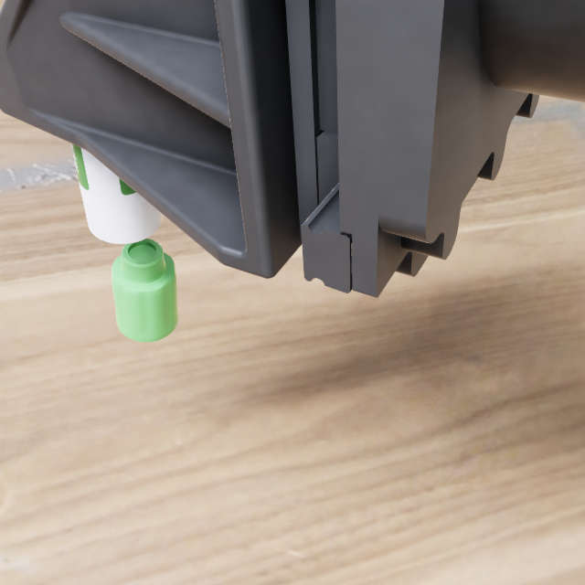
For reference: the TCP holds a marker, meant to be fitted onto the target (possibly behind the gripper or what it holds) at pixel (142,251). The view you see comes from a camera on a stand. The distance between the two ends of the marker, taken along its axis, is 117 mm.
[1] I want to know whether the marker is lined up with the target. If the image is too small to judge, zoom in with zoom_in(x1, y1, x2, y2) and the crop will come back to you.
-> zoom_in(40, 120, 190, 270)
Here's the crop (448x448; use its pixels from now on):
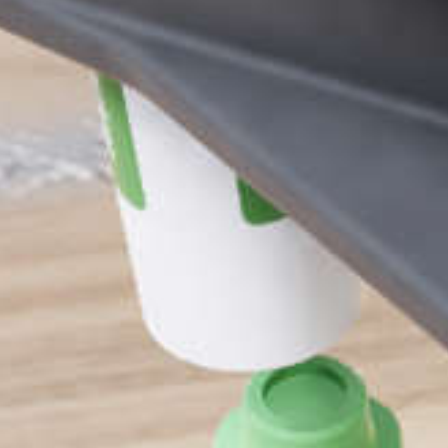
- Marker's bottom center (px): (255, 304)
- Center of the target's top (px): (304, 392)
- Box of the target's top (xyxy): [240, 348, 367, 437]
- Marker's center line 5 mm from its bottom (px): (247, 254)
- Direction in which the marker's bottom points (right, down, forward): [-0.04, 0.70, 0.71]
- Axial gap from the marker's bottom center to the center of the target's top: 13.7 mm
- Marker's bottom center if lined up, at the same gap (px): (294, 272)
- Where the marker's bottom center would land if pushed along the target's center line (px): (268, 424)
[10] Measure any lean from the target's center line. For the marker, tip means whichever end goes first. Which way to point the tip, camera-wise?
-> Away from the camera.
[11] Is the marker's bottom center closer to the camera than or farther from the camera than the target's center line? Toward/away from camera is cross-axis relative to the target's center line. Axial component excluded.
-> Closer
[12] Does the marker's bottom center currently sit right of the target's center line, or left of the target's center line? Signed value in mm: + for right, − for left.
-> -3.2
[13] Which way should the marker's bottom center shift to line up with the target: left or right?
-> Right
